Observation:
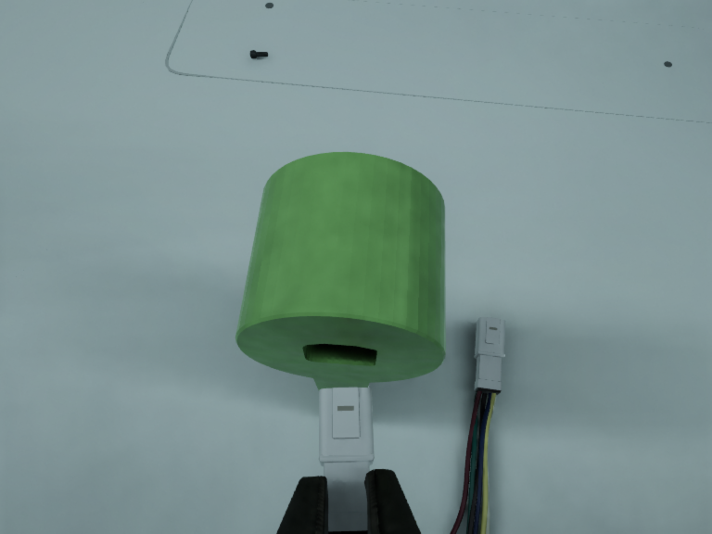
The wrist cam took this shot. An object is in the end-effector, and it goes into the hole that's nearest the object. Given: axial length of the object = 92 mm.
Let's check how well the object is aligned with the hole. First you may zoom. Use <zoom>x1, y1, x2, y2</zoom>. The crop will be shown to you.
<zoom>200, 234, 500, 534</zoom>
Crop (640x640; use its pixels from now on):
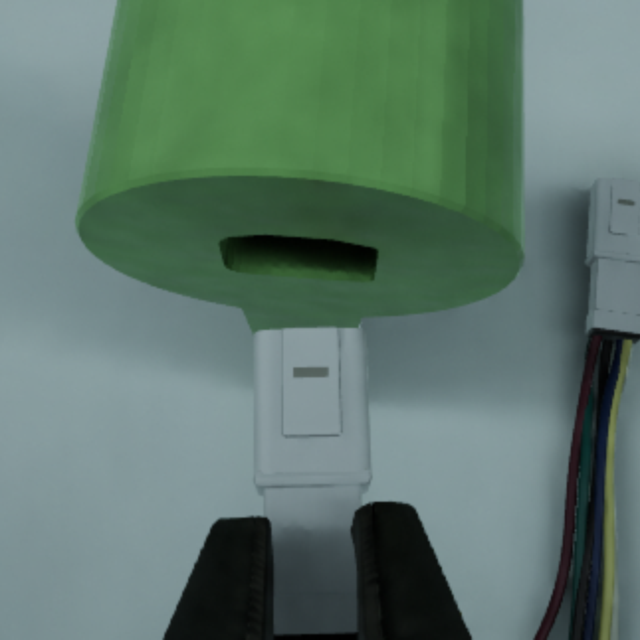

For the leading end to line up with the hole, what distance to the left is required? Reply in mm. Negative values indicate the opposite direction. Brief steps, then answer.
Leading end at x=310, y=335, hole at x=298, y=258
Gap along the axis ≈ 8.5 mm
Pushed straight in, it lands at x=317, y=251
Its miss has a component of 18.7 px to the right
Scale that way ≈ 9.75 px/mm
Offset = 18.7 / 9.75 = 1.9 mm
Answer: 1.9

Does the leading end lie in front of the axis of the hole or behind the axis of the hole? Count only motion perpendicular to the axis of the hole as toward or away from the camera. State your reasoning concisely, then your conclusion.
Leading end at x=310, y=335, hole at x=298, y=258
Gap along the axis ≈ 8.5 mm
Pushed straight in, it lands at x=317, y=251
Its miss has a component of 8.6 px toward the viewer
Scale that way ≈ 2.99 px/mm
Offset = 8.6 / 2.99 = 2.9 mm
Answer: In front

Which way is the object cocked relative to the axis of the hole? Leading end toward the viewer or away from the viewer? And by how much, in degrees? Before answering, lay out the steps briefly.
If it were straight, the object would be seen about 76° from end-on
It's seen about 77° from end-on
Its back end leans 77 - 76 = 1° away from the viewer, so its leading end points toward the viewer
Answer: Toward, 1°

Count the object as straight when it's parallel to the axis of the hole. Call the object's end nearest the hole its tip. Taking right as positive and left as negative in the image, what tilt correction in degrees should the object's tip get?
3°

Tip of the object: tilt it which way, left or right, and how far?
3° to the right

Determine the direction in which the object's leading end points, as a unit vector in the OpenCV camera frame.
[0.02, -0.89, 0.45]

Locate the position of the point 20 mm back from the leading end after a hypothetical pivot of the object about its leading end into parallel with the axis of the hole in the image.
x=292, y=555

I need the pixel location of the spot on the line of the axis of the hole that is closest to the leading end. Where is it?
x=290, y=340

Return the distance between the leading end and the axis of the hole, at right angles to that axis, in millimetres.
3.5 mm
